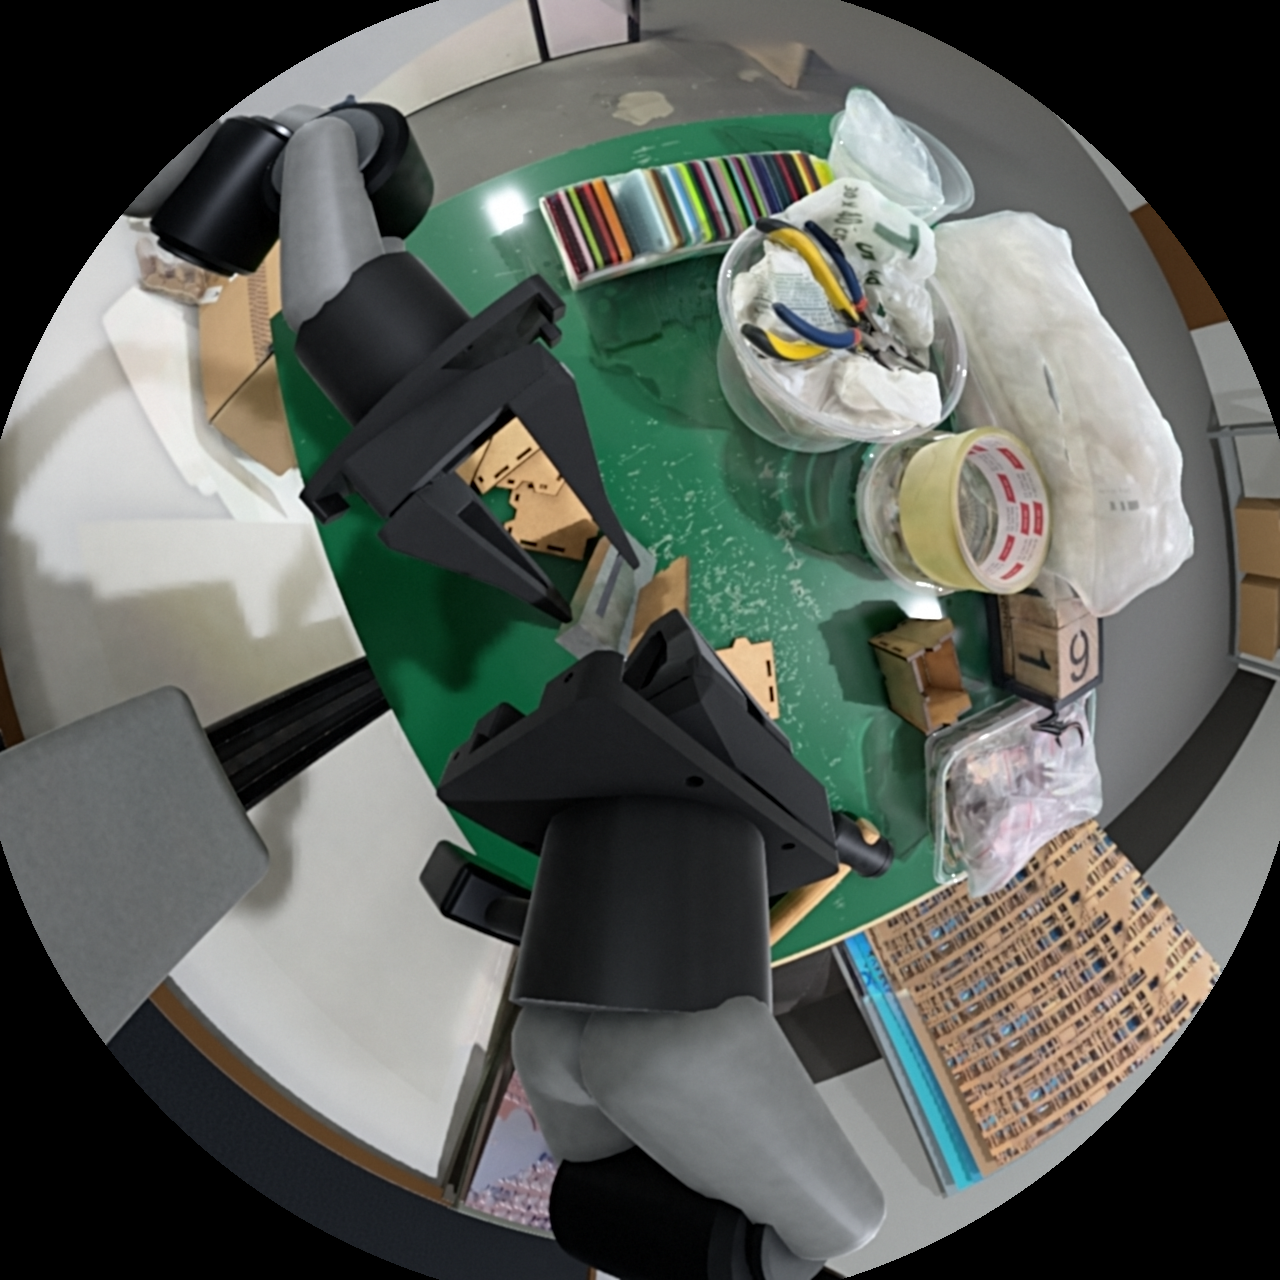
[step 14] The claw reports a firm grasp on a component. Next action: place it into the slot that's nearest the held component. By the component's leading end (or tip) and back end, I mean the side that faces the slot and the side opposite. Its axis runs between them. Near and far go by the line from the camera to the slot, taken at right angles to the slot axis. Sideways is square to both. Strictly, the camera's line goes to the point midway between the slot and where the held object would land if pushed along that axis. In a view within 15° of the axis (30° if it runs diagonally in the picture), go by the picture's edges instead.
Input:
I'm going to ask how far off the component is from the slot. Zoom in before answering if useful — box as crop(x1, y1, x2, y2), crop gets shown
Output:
crop(470, 390, 860, 780)
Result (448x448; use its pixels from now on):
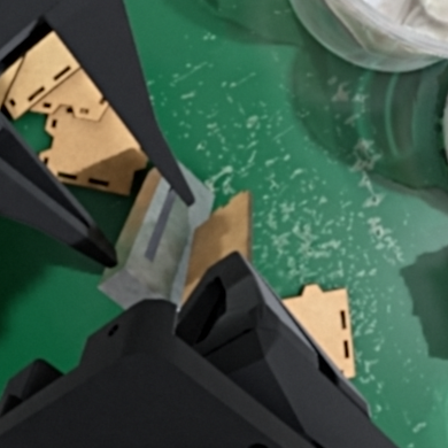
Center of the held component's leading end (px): [190, 267]
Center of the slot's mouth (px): [164, 215]
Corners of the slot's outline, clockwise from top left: [174, 176], [180, 182], [152, 263], [143, 255]
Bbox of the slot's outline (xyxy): [143, 176, 180, 263]
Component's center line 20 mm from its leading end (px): [228, 241]
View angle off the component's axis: 61.7 degrees
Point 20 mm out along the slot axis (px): [196, 190]
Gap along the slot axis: 7 mm
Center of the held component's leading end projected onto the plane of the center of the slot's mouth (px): [179, 275]
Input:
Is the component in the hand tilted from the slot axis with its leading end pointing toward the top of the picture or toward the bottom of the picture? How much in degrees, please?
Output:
0.4 degrees down
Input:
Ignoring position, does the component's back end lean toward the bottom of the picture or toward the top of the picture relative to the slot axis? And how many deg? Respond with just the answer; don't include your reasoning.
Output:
0.4 degrees up
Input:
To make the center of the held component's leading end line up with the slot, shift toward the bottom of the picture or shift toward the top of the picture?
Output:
Up
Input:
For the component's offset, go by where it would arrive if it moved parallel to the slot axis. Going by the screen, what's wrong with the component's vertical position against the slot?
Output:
It's low
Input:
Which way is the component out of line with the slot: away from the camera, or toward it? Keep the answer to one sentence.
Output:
It is out of line toward the camera.
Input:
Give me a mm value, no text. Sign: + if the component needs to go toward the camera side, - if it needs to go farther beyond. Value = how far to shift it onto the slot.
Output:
-17
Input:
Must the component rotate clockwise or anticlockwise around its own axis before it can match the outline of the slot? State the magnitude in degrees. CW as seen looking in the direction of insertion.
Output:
0.4 degrees clockwise
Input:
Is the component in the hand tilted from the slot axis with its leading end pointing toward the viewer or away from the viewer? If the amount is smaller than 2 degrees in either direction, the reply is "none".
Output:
Toward
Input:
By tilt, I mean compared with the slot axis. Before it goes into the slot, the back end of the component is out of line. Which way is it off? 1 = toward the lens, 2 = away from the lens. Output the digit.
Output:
2
